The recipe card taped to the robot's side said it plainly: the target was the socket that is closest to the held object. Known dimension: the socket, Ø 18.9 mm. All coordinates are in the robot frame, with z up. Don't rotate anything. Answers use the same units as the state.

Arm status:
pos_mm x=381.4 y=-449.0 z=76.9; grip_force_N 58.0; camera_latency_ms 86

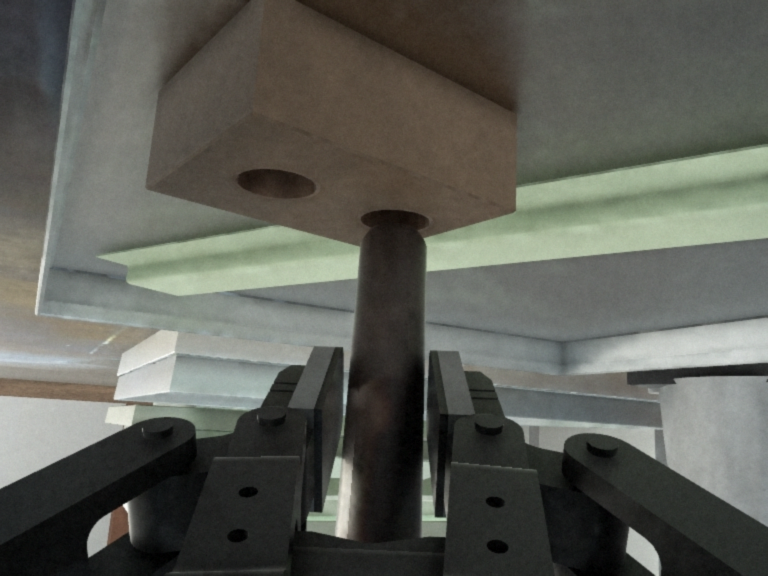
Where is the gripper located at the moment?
x=381.4 y=-449.0 z=76.9
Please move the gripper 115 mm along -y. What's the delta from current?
x=0.0 y=-115.0 z=0.0
